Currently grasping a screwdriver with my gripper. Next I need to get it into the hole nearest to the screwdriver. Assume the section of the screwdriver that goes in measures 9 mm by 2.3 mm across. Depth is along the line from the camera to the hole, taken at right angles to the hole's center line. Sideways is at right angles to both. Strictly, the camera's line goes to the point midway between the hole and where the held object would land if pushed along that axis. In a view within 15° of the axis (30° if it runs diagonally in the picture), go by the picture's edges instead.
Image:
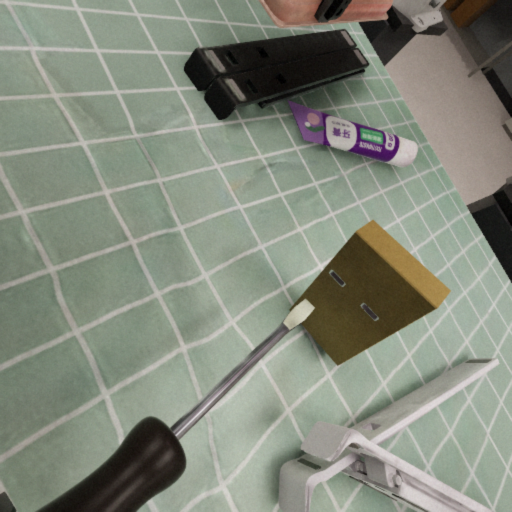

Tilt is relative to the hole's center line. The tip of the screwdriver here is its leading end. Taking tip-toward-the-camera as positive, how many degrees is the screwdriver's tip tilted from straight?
-6 degrees
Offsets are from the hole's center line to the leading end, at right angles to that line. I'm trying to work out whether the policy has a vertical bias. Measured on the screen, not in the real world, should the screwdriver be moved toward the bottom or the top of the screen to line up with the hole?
Top
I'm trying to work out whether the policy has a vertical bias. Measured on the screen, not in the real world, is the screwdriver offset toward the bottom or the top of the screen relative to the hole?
Bottom
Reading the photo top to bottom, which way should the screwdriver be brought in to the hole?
Toward the top
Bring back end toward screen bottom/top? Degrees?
Toward screen top, 4°
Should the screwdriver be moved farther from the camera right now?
No
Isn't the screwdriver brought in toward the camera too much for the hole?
No
